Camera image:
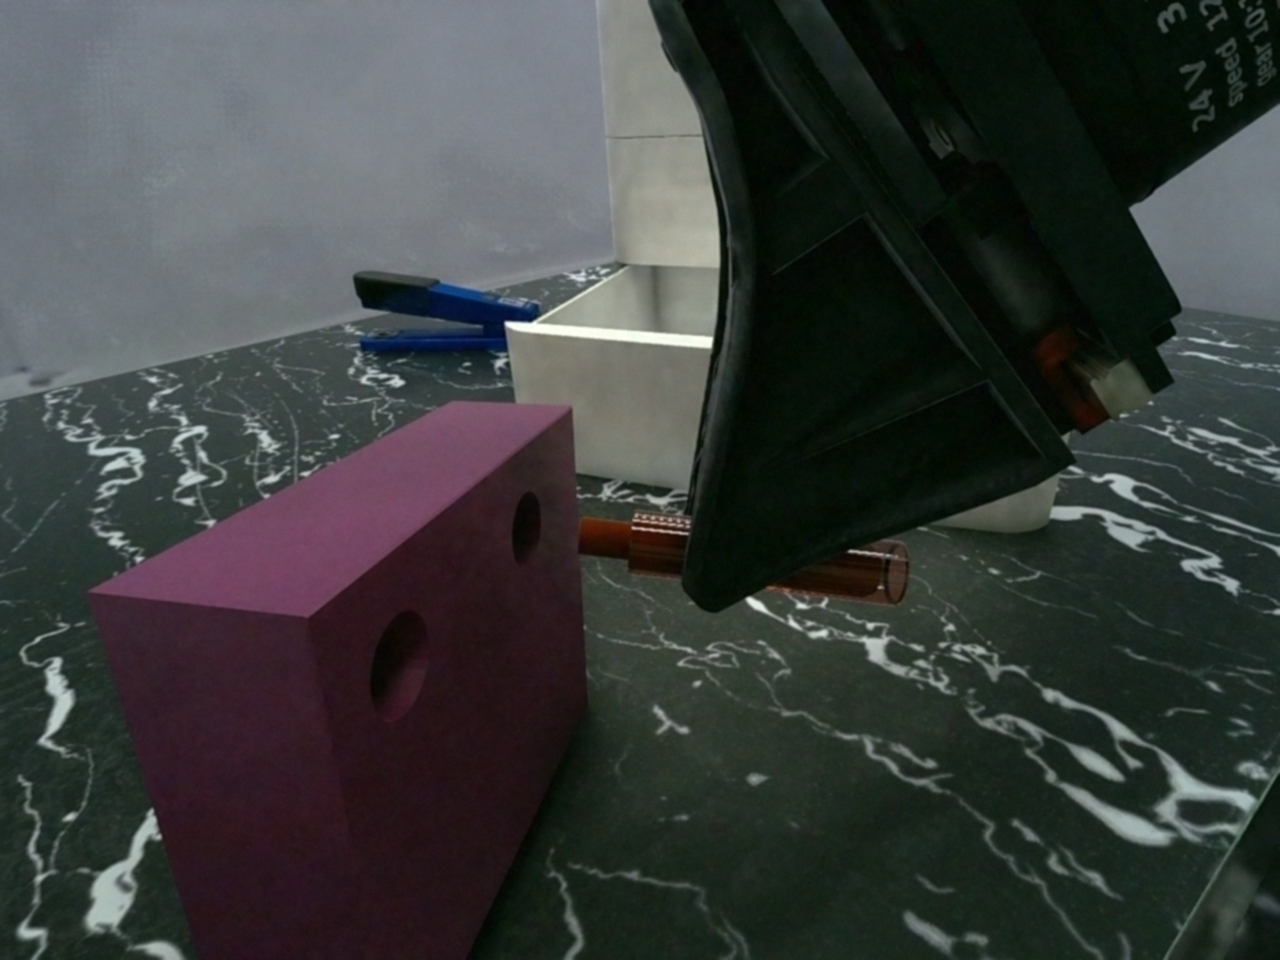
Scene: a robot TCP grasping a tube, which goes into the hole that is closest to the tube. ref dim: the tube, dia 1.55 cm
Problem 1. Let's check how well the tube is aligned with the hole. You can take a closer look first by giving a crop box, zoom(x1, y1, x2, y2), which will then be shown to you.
zoom(440, 380, 710, 650)
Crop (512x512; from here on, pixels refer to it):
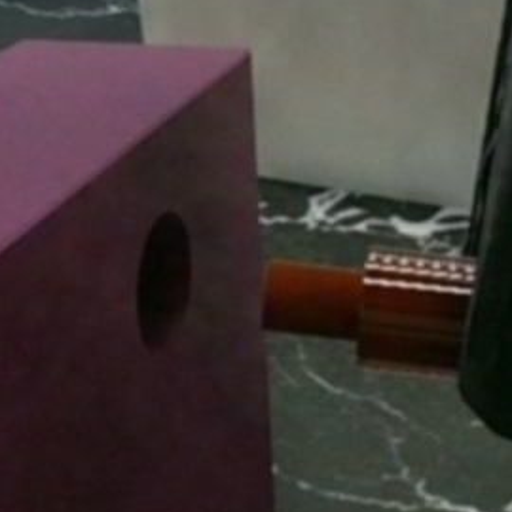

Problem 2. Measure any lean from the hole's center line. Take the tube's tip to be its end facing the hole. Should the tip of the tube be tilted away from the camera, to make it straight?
Yes

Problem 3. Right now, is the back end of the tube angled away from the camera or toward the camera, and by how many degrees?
Away from the camera, 13 degrees

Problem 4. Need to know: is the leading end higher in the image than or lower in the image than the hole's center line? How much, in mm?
0 mm

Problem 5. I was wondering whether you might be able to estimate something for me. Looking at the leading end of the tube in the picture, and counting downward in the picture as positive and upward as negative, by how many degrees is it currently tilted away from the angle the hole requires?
-2°

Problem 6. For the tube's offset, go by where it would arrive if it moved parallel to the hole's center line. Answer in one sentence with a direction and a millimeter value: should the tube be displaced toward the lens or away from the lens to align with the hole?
It should be displaced 4 mm away from the lens.
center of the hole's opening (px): (165, 283)
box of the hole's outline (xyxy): [136, 211, 191, 356]
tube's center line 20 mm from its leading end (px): (422, 313)
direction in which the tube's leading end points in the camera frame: [-0.99, -0.12, 0.00]
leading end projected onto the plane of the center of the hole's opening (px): (155, 286)
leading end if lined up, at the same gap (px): (275, 292)
